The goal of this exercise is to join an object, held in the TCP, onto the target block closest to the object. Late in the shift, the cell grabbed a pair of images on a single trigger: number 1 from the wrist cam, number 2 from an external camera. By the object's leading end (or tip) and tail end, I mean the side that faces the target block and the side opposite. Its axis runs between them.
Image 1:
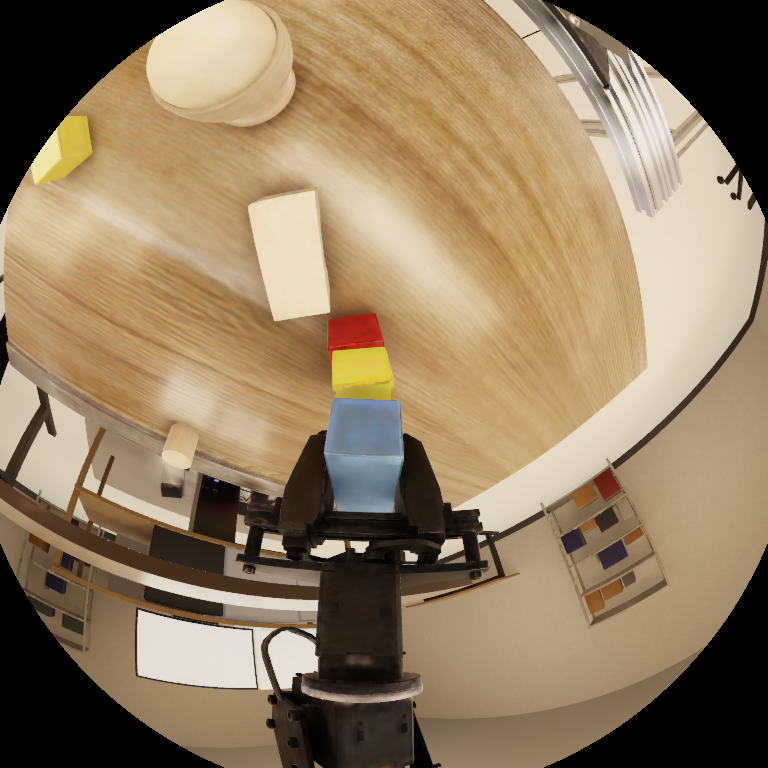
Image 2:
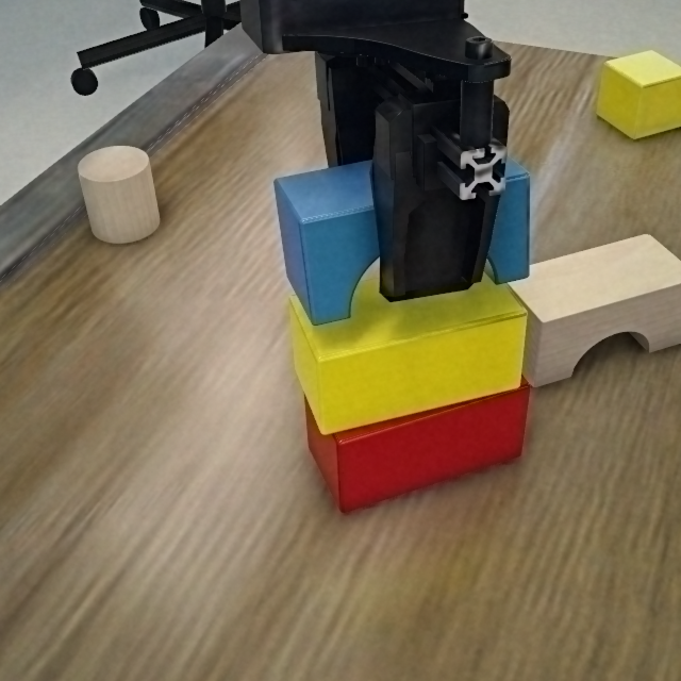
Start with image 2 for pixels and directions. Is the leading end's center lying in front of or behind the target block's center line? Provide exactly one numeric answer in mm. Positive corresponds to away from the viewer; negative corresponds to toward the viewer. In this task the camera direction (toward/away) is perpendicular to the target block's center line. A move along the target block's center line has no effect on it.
-0.1
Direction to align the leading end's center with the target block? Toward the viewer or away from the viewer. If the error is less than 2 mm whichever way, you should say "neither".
neither
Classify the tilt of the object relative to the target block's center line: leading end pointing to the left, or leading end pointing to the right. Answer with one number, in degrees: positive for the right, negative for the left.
4
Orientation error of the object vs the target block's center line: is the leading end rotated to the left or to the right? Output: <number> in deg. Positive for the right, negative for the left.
4
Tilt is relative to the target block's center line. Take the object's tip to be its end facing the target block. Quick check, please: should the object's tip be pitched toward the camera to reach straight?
No
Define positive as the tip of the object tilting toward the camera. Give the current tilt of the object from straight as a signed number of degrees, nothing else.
8
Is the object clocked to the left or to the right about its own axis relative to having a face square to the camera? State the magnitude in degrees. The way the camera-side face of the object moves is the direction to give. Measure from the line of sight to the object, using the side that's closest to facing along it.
17 degrees right
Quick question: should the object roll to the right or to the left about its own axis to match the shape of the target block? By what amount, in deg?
1 degree right
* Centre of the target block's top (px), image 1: (364, 425)
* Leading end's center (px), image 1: (366, 438)
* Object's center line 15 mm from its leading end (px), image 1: (365, 463)
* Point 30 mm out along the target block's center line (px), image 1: (371, 473)
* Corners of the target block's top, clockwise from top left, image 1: (331, 386), (395, 380), (388, 453), (340, 458)
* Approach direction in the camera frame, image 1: [-0.16, -0.67, 0.73]
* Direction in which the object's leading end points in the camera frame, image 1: [0.00, -0.68, 0.73]
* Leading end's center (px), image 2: (406, 277)
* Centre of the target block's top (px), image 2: (406, 302)
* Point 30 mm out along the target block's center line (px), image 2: (407, 211)
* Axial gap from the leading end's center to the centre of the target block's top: 8.9 mm
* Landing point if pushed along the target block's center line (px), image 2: (405, 303)
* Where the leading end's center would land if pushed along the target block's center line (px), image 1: (364, 425)
